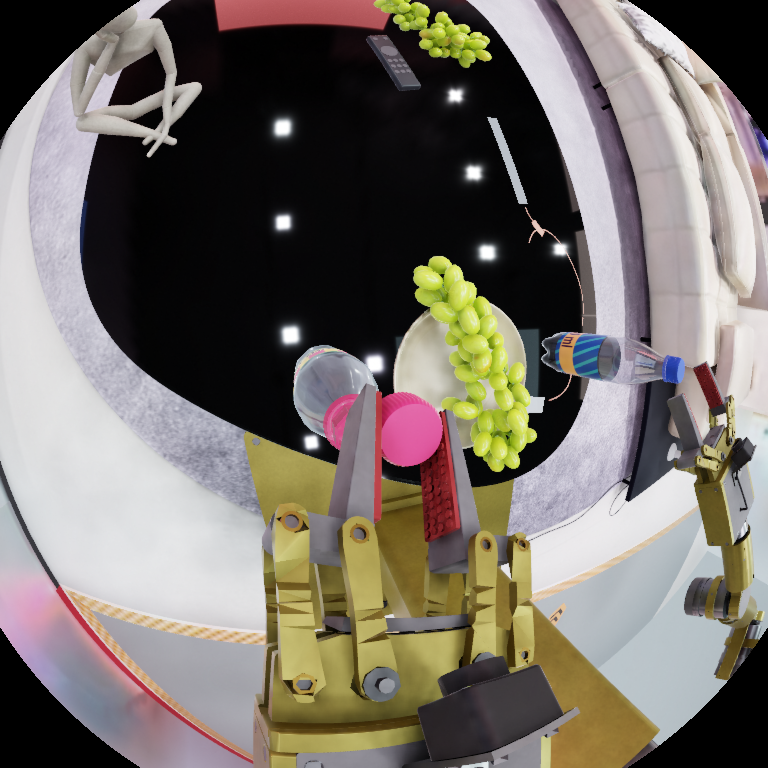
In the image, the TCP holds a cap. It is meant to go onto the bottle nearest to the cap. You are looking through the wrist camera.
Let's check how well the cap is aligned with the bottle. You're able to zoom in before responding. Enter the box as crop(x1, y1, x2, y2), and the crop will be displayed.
crop(300, 300, 490, 490)
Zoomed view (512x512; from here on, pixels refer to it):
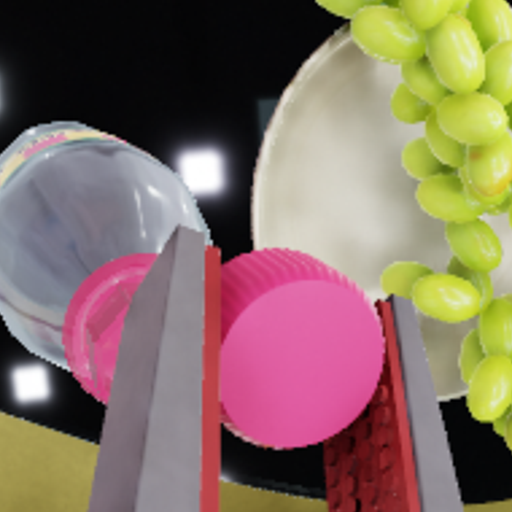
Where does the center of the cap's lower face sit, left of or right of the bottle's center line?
right
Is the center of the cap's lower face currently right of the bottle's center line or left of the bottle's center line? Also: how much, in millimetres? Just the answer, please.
right, 17 mm
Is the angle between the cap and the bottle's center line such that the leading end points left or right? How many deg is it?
0 deg
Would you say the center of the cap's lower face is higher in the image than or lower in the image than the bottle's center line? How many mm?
higher, 6 mm
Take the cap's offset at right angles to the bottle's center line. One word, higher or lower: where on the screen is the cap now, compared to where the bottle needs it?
higher
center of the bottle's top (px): [161, 361]
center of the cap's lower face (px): [269, 335]
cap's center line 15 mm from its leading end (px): [300, 364]
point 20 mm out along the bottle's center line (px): [188, 403]
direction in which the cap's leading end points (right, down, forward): [-0.27, -0.18, 0.95]
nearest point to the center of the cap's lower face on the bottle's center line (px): [173, 379]
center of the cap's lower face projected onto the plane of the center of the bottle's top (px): [253, 320]
